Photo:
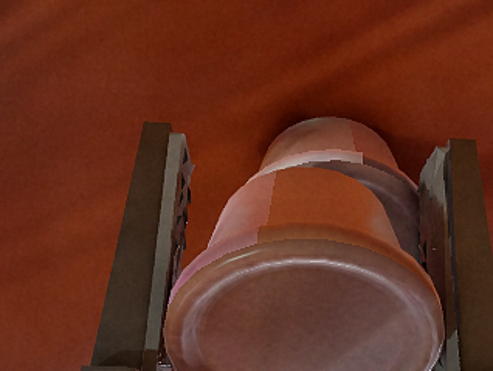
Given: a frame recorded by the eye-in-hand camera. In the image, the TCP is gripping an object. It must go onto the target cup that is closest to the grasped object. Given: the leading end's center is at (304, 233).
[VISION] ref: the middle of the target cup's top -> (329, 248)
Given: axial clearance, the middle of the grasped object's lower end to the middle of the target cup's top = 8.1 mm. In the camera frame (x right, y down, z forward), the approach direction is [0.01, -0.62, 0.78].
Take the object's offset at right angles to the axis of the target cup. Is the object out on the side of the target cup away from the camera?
No
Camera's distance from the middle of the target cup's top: 13.1 cm
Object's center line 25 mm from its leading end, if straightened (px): (301, 346)

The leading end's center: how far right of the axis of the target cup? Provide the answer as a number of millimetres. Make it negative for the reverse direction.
-5

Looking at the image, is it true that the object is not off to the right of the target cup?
Yes
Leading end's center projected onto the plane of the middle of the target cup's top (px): (304, 204)
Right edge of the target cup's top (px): (435, 249)
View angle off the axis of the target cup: 43°
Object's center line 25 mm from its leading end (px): (304, 345)

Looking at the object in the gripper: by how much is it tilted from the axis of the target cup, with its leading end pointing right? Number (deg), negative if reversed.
-1

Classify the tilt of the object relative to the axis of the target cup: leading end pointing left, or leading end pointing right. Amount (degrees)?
Left, 1°
